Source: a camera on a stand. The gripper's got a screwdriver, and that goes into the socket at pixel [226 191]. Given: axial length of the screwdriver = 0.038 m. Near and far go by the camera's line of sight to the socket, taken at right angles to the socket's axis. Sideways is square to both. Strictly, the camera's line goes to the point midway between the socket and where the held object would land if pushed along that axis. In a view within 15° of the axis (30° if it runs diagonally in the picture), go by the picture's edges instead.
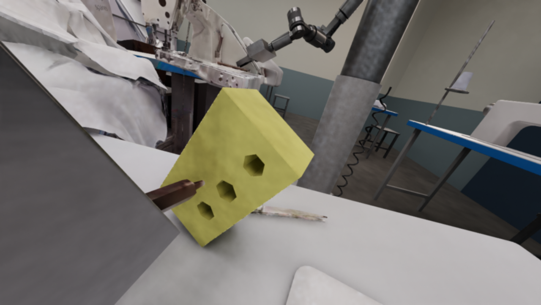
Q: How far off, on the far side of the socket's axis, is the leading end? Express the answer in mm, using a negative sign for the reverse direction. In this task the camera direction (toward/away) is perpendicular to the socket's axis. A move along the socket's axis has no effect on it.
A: 3.8
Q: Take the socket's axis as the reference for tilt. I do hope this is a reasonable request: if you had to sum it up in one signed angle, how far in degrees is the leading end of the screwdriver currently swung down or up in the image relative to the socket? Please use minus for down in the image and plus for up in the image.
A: -6.2°
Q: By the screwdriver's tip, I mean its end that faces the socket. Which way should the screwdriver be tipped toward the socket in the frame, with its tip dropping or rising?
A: rising
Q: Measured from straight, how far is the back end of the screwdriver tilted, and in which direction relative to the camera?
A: 3.9°, toward the camera
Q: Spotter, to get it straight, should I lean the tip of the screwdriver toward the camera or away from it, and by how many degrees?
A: Toward the camera, 3.9°
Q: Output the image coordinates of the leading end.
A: [203, 182]
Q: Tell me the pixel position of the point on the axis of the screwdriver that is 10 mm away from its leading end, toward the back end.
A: [182, 191]
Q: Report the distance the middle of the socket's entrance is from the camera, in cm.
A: 8.0 cm
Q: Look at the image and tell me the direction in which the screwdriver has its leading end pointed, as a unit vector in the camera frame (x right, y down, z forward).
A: [0.42, -0.17, 0.89]
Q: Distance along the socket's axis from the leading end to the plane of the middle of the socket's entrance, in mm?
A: 4.4 mm
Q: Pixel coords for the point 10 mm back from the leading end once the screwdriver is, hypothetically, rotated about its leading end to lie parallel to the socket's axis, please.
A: [183, 194]
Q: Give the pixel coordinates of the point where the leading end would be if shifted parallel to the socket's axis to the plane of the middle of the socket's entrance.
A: [210, 178]
